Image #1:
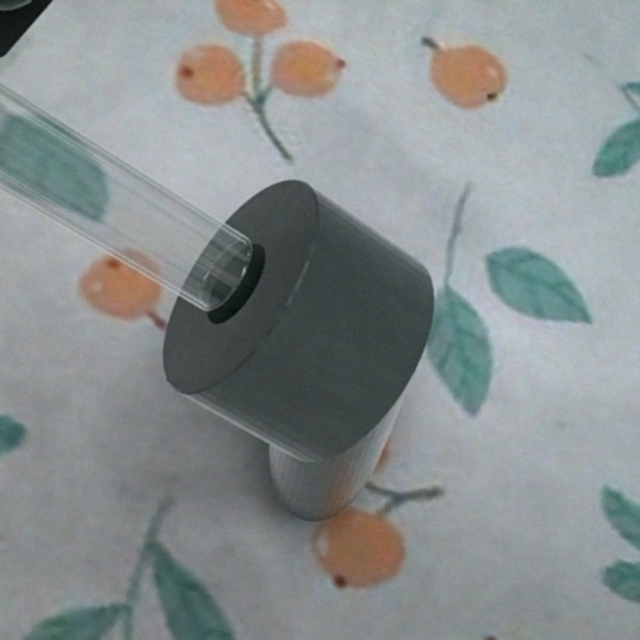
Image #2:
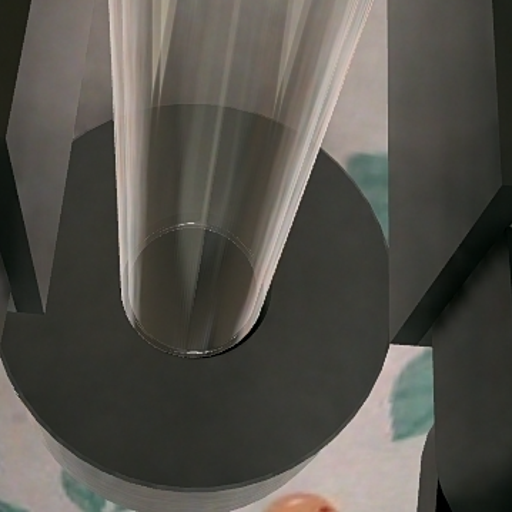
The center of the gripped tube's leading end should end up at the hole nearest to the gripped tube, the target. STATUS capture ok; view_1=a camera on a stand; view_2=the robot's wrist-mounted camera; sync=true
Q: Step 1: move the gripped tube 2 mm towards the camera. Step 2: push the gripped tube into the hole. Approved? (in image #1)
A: Not yet. That move goes the wrong way. Shift the gripped tube 2 mm away from the camera. Then push it straight in.
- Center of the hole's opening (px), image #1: (235, 283)
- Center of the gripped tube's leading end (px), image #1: (225, 274)
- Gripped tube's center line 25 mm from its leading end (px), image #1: (137, 220)
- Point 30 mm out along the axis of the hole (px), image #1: (132, 218)
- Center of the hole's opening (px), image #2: (196, 283)
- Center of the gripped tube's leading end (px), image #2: (192, 288)
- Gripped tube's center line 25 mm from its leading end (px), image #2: (202, 224)
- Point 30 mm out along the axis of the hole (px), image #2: (209, 209)
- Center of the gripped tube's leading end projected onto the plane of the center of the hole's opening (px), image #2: (191, 297)
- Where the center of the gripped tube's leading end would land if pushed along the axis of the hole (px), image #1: (240, 283)
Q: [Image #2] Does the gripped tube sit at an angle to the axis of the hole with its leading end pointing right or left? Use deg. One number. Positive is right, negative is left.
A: 0.2
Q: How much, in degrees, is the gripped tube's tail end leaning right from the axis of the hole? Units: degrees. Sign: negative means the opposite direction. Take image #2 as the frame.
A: -0.2
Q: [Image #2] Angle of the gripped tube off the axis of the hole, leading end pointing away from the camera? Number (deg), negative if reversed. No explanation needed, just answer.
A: -0.9
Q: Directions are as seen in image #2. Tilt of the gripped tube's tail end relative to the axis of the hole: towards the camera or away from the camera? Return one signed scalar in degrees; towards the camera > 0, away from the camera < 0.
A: -0.9
